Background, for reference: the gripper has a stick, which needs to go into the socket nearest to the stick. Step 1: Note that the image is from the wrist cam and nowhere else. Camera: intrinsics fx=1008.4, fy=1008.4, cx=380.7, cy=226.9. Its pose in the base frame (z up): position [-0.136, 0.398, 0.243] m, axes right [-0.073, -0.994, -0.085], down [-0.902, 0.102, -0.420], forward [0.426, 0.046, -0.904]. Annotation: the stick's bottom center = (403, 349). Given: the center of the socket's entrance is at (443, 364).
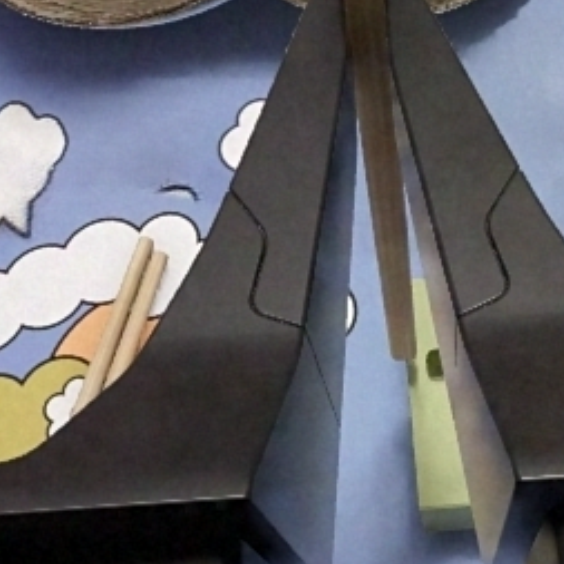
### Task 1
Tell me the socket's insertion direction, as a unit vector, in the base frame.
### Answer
[0.00, 0.00, -1.00]
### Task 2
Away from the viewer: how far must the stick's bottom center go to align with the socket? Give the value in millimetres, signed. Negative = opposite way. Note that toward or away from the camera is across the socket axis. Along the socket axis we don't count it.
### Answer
-1.8
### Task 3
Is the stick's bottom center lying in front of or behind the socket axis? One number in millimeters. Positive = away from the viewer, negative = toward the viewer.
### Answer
1.8
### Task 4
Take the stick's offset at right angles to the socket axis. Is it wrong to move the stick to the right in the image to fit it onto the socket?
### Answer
No
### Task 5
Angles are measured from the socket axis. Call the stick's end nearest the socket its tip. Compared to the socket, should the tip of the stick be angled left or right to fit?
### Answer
Right.
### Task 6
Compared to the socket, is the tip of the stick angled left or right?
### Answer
Left.
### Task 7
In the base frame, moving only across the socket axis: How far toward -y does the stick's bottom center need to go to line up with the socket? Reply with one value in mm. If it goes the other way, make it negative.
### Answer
9.0
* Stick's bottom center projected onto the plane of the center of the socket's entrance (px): (406, 363)
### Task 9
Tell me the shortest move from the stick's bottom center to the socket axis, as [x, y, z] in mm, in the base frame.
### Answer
[-1.3, -9.0, 0.0]
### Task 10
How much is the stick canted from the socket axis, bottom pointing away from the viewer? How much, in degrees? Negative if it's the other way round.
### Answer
-2
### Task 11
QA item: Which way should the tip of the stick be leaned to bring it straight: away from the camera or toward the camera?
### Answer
The tip should be leaned 2° away from the camera.
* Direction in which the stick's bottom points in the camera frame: [0.06, 0.46, 0.89]
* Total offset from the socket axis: 9.1 mm
